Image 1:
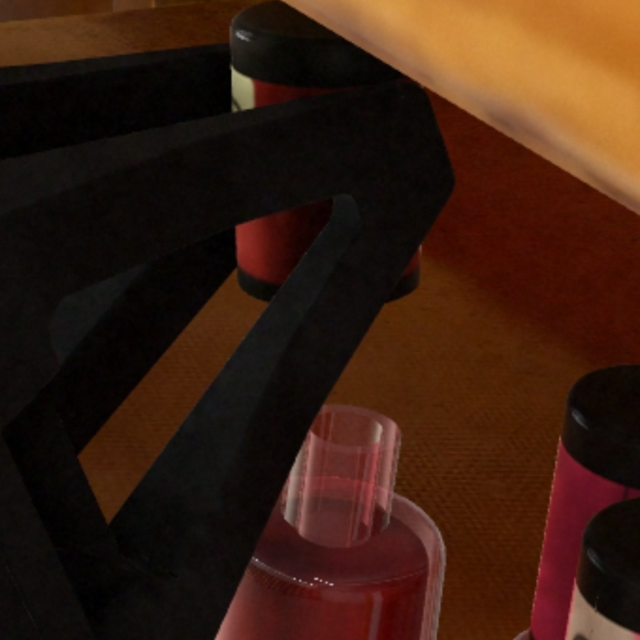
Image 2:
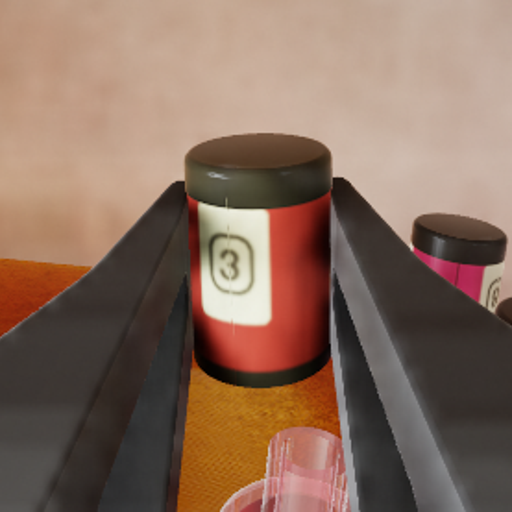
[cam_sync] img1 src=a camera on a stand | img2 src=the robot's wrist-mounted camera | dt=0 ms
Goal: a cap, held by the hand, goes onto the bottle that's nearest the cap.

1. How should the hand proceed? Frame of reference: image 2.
Swing the cap's top 7.3° right and 4.2° away from the camera, pivoting on its lower end. Shift the cap 9.2 mm right and 0.7 mm towards the camera. Then slide it straight on.
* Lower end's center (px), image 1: (329, 279)
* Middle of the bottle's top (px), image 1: (346, 428)
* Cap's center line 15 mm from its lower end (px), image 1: (328, 157)
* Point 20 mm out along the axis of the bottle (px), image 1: (367, 274)
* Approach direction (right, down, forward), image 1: [-0.15, 0.90, 0.42]
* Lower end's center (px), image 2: (263, 347)
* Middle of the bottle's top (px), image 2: (310, 451)
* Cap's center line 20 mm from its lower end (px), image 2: (260, 224)
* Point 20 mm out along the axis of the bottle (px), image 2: (325, 328)
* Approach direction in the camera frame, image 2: [-0.11, 0.99, 0.09]
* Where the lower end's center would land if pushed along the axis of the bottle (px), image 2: (252, 439)
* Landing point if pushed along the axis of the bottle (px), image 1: (314, 394)
